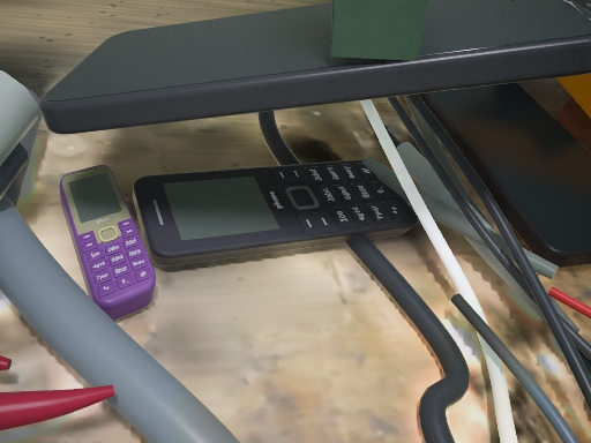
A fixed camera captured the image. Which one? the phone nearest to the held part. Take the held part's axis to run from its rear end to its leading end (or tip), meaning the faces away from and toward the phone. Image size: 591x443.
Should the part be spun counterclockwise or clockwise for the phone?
Counterclockwise
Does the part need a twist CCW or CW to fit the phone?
It needs a 22° twist CCW.
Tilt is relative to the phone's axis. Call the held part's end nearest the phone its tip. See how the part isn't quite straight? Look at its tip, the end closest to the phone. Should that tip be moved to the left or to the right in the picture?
Left
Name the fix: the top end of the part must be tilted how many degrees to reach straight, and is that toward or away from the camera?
7 degrees toward the camera
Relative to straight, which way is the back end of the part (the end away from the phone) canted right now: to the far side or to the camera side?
Far side
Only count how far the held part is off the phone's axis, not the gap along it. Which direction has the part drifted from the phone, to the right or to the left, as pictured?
It has drifted to the right.
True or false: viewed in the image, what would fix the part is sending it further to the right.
False
